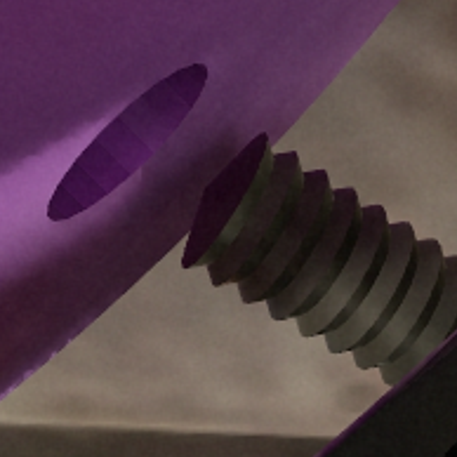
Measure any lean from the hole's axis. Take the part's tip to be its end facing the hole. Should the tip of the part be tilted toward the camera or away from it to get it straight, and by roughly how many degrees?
Away from the camera, 19°
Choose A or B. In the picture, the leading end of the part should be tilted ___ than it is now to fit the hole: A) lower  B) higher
B
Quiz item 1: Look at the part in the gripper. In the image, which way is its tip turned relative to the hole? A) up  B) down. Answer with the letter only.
B
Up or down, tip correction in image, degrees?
Up 14°
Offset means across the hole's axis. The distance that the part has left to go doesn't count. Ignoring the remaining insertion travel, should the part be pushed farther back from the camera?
No.
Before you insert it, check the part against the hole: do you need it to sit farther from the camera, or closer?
Closer
